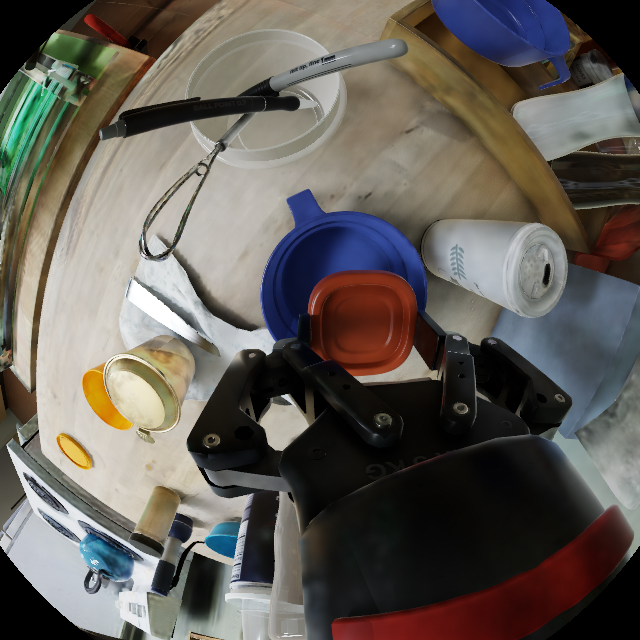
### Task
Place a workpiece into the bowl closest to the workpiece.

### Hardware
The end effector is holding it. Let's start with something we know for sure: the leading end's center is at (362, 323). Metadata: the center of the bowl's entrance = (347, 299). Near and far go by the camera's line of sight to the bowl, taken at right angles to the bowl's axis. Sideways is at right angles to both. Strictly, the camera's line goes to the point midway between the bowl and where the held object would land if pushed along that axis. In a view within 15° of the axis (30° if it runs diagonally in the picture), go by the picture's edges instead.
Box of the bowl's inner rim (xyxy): [263, 215, 424, 371]
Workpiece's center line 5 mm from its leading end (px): (364, 326)
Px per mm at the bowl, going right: 1.7
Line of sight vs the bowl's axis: 17°
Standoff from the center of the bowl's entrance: 2.0 mm
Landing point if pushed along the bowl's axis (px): (361, 322)

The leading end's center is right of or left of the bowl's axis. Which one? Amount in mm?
Right, 1.7 mm

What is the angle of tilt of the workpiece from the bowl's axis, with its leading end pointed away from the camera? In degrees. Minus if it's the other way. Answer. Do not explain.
0

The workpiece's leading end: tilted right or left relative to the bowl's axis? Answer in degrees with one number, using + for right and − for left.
-1

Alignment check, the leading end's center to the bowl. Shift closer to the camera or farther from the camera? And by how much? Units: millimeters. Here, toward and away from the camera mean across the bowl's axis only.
Closer, 17.9 mm
